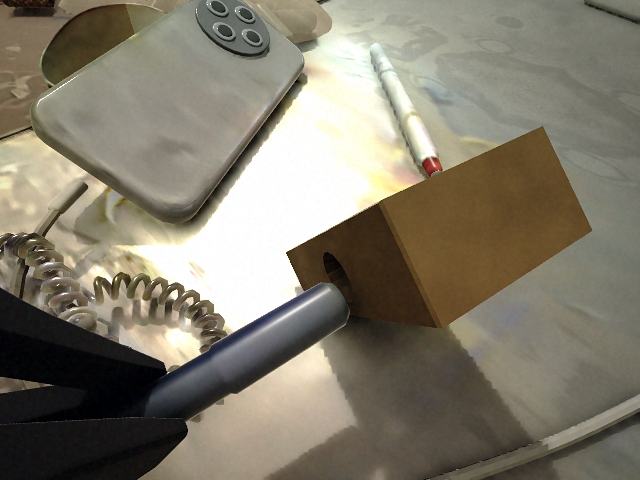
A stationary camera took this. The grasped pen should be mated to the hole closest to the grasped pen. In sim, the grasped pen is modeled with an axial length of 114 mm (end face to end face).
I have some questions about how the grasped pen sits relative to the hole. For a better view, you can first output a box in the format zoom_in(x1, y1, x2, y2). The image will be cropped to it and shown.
zoom_in(140, 160, 390, 410)
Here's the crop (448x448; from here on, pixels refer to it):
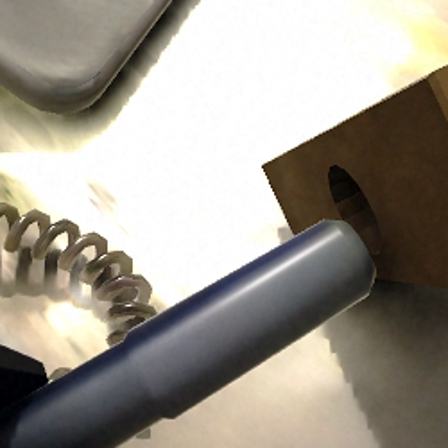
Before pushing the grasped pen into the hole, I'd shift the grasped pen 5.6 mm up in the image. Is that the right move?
Not yet. Swing the grasped pen's rear end 2 degrees up in the image and 3 degrees towards the camera, pivoting on its leading end. Then make that move, and push it straight in.
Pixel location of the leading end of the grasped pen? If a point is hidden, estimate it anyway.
(358, 249)
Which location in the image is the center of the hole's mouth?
(353, 210)
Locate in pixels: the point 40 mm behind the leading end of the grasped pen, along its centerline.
(112, 397)
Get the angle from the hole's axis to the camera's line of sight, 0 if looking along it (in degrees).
71 degrees
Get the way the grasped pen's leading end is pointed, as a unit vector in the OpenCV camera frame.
[0.85, -0.45, 0.28]
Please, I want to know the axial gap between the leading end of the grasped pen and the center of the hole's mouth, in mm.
2.5 mm
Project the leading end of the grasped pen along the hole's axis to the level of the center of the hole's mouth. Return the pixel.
(372, 242)
